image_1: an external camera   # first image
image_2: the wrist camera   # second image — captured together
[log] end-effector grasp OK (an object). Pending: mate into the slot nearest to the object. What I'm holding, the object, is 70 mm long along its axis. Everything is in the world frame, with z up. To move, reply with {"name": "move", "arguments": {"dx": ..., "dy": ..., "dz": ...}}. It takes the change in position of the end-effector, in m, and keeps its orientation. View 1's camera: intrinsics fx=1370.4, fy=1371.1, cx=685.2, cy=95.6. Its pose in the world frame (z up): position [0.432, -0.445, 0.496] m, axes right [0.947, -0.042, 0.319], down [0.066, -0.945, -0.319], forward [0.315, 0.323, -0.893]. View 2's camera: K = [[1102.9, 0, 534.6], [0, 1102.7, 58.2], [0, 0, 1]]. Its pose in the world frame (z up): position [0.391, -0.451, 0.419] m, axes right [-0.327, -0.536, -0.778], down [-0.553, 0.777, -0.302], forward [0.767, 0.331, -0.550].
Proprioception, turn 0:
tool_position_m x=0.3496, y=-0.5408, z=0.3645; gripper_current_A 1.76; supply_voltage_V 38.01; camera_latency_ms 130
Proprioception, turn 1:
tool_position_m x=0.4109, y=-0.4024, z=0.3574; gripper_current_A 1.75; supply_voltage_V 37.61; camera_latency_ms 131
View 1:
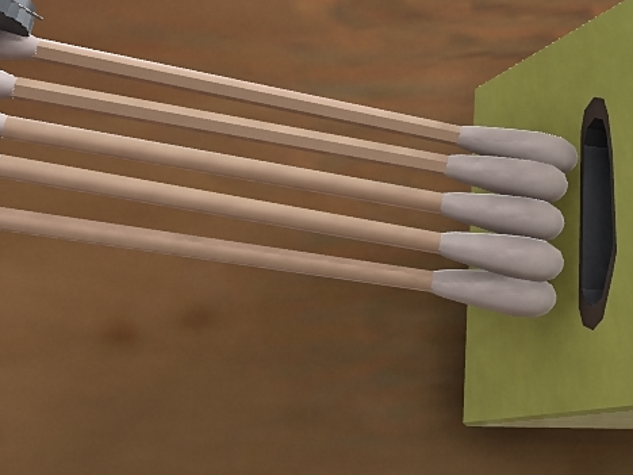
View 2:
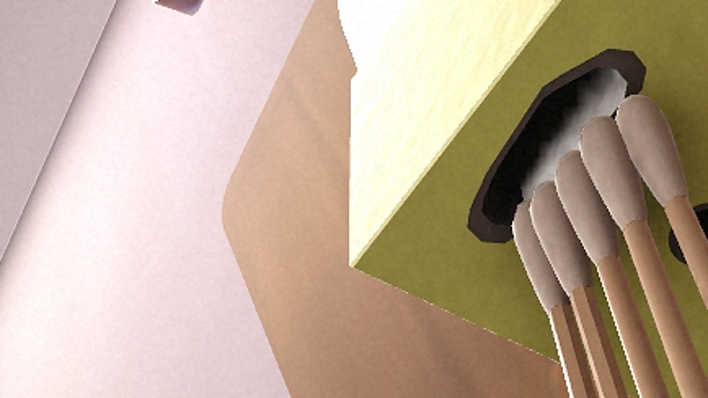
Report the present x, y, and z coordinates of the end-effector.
x=0.4109, y=-0.4024, z=0.3574
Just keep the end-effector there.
{"name": "move", "arguments": {"dx": 0.0000, "dy": 0.0000, "dz": 0.0000}}
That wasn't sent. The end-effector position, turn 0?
x=0.3496, y=-0.5408, z=0.3645
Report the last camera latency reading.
131 ms
